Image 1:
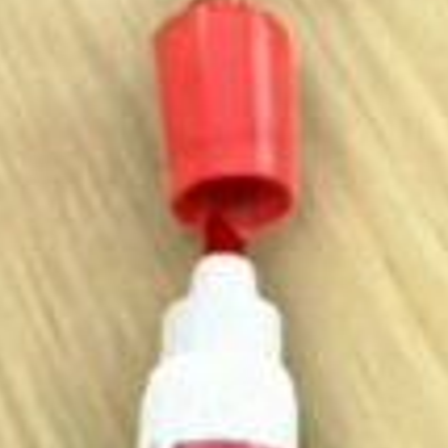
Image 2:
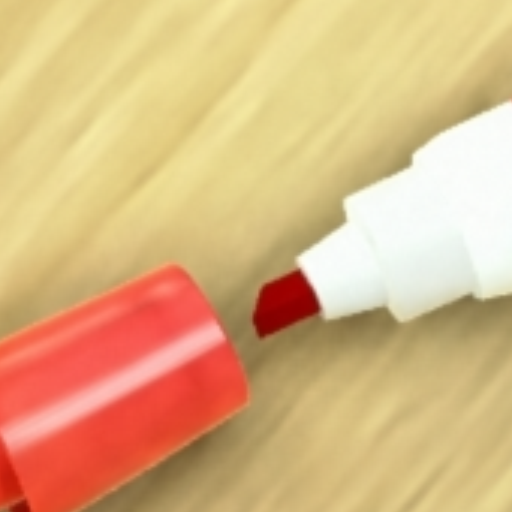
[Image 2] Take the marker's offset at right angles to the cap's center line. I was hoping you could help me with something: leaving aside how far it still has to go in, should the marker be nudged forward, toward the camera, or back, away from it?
back
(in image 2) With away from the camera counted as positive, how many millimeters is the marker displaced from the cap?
-3 mm
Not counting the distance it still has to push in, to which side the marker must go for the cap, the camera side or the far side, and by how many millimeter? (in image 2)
To the far side, 3 mm.
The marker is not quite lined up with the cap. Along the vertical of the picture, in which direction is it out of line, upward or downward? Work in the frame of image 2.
Downward
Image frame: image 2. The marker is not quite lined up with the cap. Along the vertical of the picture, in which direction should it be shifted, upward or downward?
Upward
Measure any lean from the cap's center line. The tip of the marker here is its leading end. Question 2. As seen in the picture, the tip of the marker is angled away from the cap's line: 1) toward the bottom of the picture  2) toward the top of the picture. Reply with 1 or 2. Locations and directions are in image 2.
2
